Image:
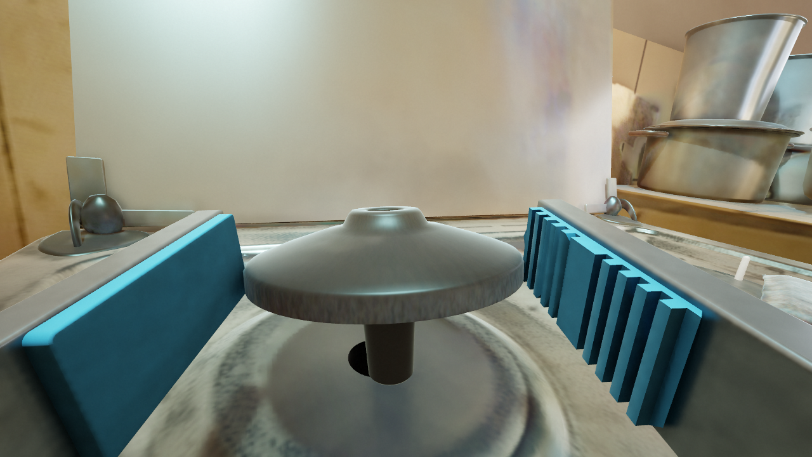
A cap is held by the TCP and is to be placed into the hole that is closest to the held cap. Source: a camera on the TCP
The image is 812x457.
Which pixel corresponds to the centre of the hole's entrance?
(377, 357)

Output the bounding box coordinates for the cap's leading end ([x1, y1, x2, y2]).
[368, 360, 413, 387]

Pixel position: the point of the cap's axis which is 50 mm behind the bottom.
(385, 221)

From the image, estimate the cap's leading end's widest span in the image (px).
45 px

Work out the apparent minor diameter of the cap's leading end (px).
26 px

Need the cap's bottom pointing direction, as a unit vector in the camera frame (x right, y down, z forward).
[0.03, 0.99, 0.15]

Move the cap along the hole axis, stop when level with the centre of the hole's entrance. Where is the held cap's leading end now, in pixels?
(390, 380)

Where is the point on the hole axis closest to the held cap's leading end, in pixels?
(378, 349)

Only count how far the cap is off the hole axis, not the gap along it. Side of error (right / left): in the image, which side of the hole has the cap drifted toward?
Right

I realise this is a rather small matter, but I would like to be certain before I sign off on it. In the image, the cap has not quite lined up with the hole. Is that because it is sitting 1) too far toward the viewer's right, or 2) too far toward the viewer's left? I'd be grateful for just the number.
1

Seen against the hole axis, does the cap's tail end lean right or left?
Left

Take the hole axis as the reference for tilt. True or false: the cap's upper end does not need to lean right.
false

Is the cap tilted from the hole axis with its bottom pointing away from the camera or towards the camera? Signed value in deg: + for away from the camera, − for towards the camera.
-7

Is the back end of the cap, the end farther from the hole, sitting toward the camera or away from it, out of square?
Away from it

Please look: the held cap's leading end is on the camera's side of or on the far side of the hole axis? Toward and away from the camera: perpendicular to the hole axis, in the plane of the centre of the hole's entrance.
Camera's side

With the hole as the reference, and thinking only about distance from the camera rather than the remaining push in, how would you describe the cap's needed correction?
Further from the camera
